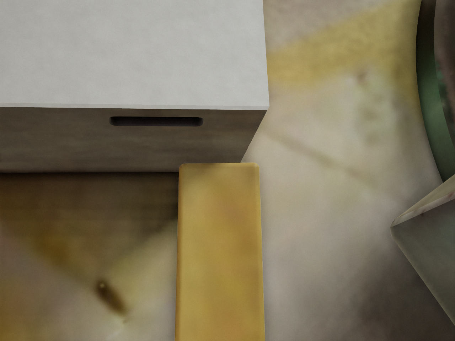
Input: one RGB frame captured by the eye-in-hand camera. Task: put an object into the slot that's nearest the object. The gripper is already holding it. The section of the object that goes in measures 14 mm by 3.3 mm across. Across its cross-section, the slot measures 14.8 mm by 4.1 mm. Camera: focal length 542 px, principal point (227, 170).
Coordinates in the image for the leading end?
(219, 163)
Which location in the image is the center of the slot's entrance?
(156, 121)
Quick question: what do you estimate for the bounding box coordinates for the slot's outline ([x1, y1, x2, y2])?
[107, 116, 204, 126]
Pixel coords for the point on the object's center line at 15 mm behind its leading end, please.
(219, 252)
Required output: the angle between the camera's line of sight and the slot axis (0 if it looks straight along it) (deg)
68.9
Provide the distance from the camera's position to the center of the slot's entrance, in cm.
8.7 cm
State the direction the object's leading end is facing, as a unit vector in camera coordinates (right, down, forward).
[-0.01, -0.98, 0.22]
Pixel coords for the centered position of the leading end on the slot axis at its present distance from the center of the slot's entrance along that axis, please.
(156, 153)
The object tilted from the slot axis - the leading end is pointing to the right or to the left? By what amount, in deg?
1.5° right
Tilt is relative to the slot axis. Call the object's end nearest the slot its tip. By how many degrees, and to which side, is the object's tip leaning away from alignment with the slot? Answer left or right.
1.5 degrees, right
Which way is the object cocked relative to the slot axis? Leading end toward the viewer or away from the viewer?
toward
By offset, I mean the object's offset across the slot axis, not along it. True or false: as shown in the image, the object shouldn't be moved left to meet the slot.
False
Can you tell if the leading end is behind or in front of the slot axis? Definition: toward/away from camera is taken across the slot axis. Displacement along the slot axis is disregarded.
behind
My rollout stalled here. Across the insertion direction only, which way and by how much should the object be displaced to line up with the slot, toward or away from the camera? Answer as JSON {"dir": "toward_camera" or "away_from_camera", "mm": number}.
{"dir": "toward_camera", "mm": 6.0}
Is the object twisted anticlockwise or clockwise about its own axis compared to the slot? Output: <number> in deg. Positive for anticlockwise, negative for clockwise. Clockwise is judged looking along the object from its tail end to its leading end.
+2.8
